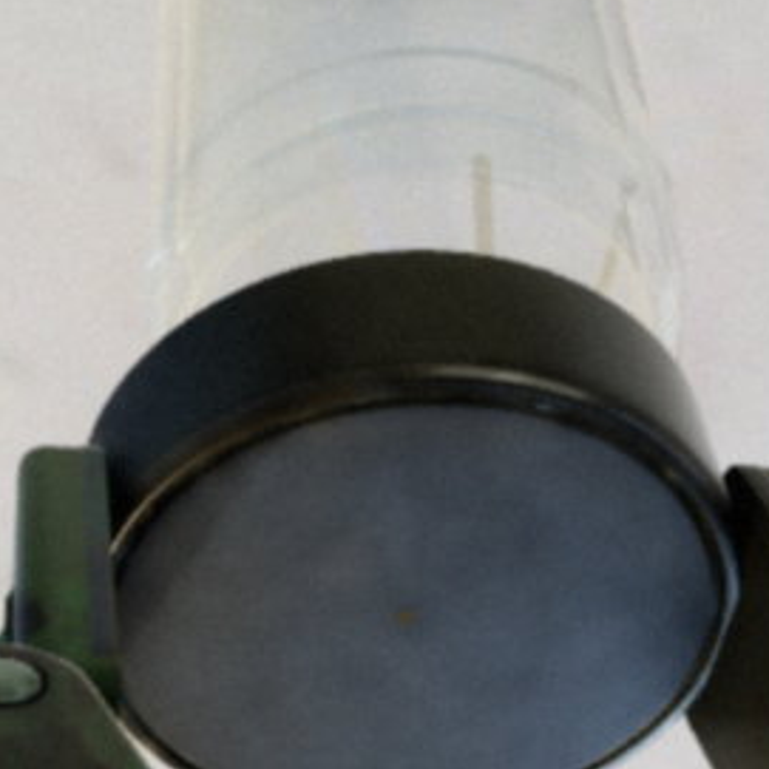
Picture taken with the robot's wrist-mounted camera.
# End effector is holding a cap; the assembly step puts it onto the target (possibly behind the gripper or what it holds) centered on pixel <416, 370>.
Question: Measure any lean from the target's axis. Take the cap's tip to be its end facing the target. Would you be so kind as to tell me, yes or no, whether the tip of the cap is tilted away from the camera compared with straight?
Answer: Yes

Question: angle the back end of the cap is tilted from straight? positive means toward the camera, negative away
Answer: +2°

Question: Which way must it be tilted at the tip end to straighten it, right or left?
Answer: right

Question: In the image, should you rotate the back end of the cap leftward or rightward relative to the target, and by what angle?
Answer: Leftward, 4°
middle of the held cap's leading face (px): [388, 498]
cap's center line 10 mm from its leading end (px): [401, 586]
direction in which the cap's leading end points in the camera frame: [0.03, -0.68, 0.73]
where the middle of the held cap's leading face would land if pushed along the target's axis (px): [381, 356]
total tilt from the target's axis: 5°
